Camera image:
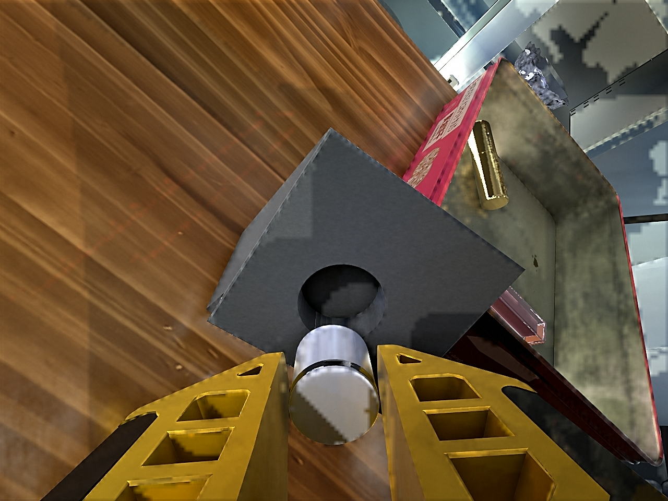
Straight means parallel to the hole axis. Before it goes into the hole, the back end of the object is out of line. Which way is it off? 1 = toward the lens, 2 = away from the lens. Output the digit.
1

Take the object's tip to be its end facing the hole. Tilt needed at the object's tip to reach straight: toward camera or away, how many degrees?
Toward, 5°

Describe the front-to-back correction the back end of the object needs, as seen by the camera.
Leaning away from the camera

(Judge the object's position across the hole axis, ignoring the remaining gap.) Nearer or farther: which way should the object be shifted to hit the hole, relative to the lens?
Nearer

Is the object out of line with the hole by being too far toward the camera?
No

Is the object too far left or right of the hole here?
left

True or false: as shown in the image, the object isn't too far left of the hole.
False

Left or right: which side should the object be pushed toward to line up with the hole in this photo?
right
